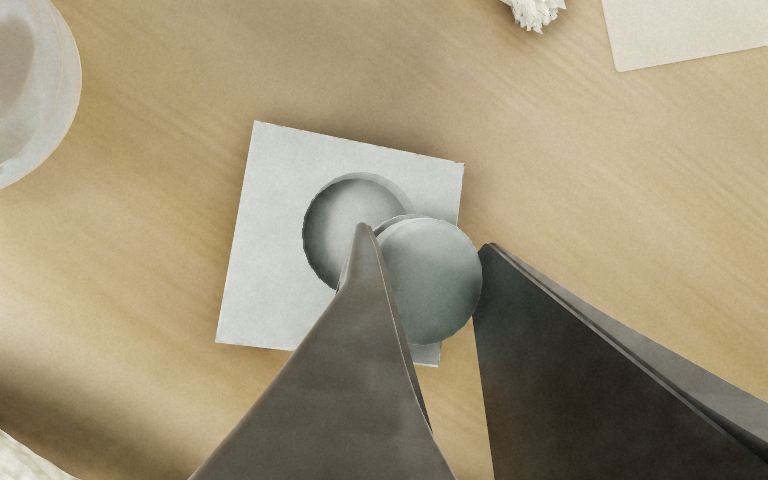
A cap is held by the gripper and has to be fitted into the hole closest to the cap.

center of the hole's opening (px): (362, 233)
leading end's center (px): (409, 275)
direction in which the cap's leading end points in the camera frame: [-0.27, -0.06, 0.96]
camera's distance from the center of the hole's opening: 12.1 cm
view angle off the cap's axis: 20 deg
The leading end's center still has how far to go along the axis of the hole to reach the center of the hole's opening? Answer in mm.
Hard to tell when looking along the axis: roughly 0 to 11 mm. A side view would help.
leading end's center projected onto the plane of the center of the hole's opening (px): (406, 275)
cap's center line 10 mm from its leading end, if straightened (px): (420, 275)
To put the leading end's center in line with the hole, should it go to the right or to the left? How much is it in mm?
left, 11.7 mm
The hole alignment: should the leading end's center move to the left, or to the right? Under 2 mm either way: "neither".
left
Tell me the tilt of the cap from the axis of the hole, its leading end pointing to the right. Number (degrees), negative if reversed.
-4
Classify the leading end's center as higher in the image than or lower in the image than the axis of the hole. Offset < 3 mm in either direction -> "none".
lower
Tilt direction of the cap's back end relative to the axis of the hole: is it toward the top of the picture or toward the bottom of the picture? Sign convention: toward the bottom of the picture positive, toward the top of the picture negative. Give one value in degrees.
+8
